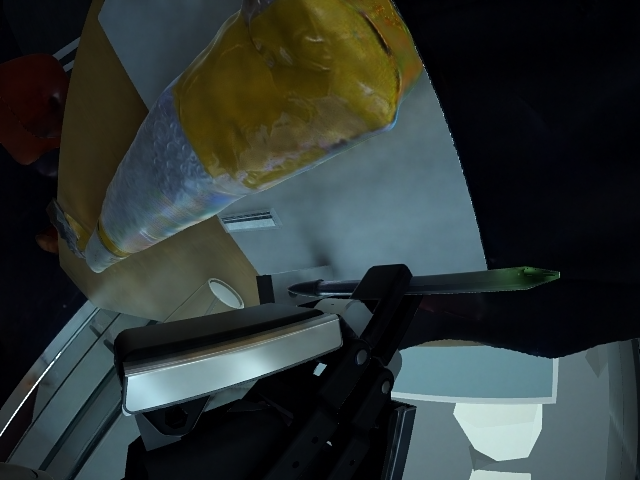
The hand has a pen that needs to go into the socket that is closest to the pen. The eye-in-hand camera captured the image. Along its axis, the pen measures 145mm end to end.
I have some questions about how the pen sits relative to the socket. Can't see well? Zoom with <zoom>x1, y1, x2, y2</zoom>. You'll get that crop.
<zoom>250, 250, 350, 350</zoom>
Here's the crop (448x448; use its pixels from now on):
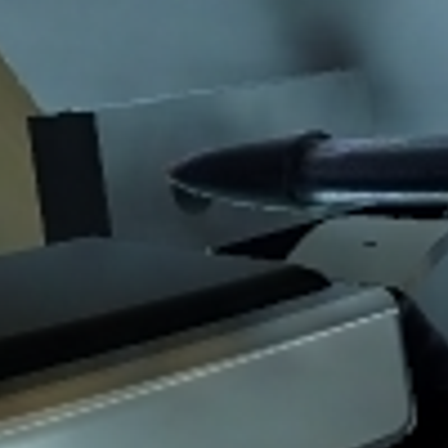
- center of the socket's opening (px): (194, 186)
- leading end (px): (171, 173)
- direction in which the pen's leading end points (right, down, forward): [-0.66, 0.14, 0.74]
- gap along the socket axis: 3.9 mm
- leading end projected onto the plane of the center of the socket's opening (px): (152, 174)
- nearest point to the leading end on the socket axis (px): (213, 185)

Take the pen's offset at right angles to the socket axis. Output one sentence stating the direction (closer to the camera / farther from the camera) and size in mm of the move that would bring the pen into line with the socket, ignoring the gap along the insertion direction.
Move it 7.7 mm farther from the camera.

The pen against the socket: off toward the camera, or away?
toward the camera

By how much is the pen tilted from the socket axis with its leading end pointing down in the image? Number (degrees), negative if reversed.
-1

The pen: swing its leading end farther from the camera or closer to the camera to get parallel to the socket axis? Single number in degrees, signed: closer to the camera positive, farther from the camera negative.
+7

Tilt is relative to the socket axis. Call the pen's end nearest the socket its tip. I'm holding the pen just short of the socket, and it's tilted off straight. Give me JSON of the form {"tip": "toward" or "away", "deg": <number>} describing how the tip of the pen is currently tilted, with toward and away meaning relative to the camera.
{"tip": "away", "deg": 7}
